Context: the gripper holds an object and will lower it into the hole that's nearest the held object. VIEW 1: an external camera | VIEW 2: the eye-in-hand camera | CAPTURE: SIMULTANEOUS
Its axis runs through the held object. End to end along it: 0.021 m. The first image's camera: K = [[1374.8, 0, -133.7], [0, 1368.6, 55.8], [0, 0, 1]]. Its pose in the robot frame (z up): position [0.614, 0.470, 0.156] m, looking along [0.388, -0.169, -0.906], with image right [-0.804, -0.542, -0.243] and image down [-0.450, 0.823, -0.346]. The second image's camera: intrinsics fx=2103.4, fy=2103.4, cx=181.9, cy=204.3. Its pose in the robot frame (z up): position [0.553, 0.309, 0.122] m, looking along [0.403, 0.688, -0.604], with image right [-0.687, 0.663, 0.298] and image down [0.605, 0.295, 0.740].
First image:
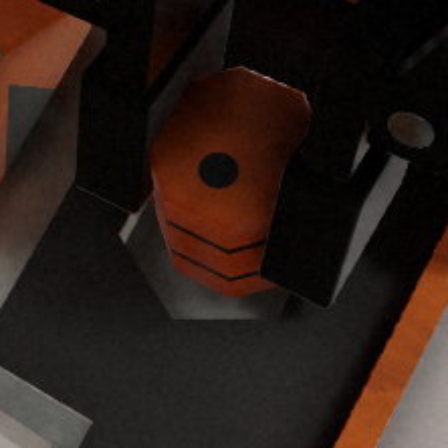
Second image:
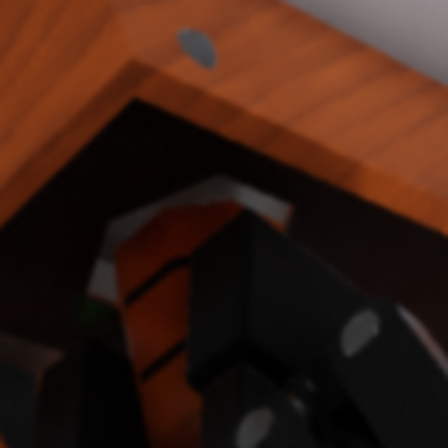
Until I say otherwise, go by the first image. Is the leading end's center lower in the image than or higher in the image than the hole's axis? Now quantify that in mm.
0 mm
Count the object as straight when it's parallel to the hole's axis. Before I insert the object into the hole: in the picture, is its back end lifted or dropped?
Lifted
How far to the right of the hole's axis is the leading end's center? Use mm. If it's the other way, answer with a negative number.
2
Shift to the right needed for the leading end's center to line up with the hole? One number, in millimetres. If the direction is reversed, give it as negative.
-2
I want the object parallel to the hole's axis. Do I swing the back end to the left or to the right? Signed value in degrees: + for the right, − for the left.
0
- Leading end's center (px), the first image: [237, 225]
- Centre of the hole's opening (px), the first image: [219, 232]
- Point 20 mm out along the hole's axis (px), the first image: [217, 181]
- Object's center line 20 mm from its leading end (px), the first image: [234, 147]
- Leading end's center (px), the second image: [197, 254]
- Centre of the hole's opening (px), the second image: [190, 253]
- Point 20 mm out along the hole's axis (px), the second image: [261, 431]
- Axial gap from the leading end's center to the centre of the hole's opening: 2 mm
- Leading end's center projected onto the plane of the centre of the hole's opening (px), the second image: [191, 240]
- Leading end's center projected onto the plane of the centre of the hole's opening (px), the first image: [237, 228]
